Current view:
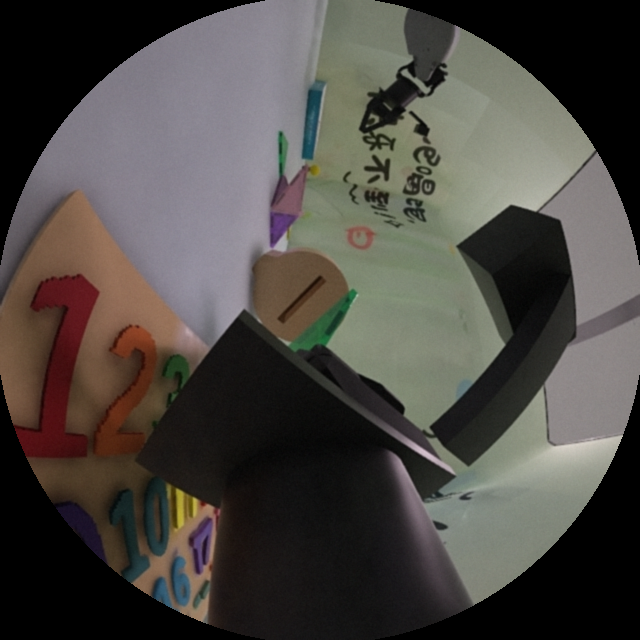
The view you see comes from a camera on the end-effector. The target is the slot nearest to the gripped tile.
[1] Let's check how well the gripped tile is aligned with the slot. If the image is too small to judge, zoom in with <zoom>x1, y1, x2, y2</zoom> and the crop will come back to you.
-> <zoom>220, 230, 390, 400</zoom>
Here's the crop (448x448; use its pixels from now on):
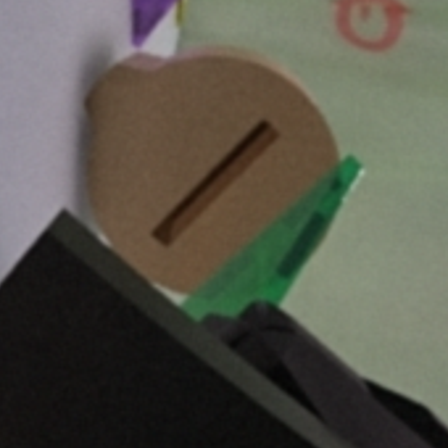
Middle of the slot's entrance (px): (212, 185)
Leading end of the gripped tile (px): (265, 238)
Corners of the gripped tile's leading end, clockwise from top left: (180, 302), (348, 153), (361, 167), (193, 313)
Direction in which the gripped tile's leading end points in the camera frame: [0.01, -0.43, 0.90]
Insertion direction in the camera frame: [-0.03, -0.40, 0.92]
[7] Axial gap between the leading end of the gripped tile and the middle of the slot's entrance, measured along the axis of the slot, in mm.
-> Hard to tell from this far: about 81 to 109 mm. A closer look would help.
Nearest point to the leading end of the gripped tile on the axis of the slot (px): (197, 284)
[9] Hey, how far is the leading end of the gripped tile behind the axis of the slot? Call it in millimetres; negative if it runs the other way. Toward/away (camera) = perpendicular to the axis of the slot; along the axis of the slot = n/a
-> -16.3
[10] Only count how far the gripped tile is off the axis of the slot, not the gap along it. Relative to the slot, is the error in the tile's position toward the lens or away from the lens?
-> Toward the lens
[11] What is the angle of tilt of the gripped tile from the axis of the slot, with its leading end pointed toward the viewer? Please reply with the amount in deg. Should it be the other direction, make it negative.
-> 2.4
